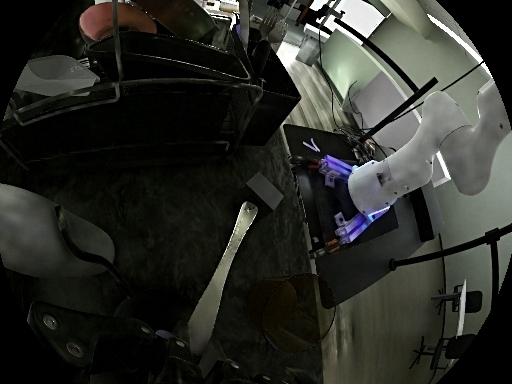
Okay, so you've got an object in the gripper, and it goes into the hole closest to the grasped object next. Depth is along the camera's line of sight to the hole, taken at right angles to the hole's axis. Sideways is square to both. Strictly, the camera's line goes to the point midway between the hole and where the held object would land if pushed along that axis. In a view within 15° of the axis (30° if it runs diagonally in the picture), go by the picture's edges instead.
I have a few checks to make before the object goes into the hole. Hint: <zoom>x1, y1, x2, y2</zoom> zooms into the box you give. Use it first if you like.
<zoom>190, 140, 290, 240</zoom>
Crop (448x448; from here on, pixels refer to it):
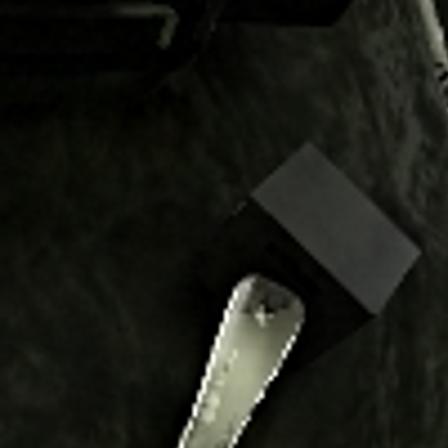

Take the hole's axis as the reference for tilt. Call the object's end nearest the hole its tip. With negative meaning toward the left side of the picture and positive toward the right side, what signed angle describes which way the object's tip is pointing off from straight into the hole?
-11°

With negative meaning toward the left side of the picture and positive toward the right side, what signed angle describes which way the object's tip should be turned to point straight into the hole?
+11°

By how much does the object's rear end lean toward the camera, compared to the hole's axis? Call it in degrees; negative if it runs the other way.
12

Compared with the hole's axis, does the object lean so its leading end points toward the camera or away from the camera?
Away

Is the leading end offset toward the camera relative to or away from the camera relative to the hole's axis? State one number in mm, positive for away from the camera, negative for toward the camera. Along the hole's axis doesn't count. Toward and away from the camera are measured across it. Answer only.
-3.1
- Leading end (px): (276, 286)
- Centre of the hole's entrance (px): (293, 270)
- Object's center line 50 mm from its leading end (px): (228, 398)
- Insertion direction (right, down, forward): [0.47, -0.51, 0.72]
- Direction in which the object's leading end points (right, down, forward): [0.22, -0.50, 0.84]
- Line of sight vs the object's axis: 37°
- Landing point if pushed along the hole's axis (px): (296, 263)
